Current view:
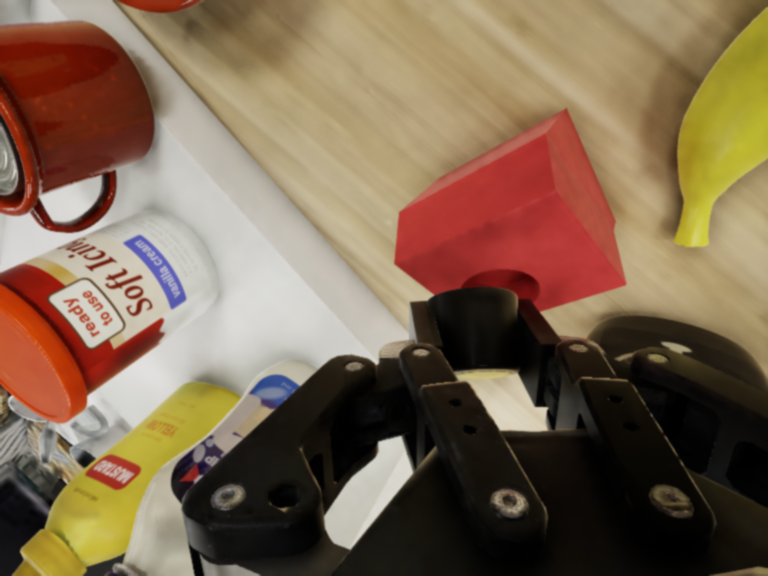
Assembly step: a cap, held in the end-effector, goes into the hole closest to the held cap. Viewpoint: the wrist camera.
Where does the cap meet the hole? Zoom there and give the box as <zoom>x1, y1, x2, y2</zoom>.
<zoom>260, 60, 650, 450</zoom>
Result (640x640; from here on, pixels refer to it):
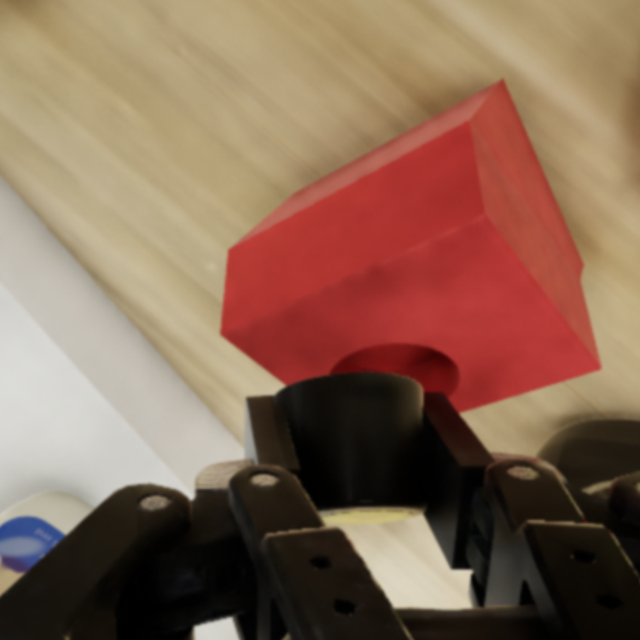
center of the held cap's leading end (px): (346, 395)
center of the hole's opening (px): (392, 381)
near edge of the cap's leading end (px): (344, 372)
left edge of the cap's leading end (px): (273, 401)
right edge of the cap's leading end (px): (422, 388)
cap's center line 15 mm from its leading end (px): (352, 463)
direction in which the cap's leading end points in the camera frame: [-0.03, -0.95, 0.32]
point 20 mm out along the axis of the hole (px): (396, 446)
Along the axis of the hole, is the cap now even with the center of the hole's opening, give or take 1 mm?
no
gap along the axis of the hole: 27.1 mm
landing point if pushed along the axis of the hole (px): (344, 298)
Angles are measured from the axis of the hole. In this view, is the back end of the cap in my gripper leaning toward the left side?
No
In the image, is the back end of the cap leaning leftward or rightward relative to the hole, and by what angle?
Rightward, 3°
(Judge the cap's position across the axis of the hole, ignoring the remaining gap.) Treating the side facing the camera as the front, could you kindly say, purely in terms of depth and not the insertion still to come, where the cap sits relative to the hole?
In front of it
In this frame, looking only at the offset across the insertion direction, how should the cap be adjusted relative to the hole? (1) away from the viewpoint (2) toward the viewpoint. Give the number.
1
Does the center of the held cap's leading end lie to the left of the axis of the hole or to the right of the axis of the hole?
left
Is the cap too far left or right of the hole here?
left
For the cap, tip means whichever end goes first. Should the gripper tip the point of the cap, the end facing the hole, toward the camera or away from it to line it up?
Away from it
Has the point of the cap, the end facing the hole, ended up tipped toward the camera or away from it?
Toward the camera
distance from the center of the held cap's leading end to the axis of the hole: 37.7 mm
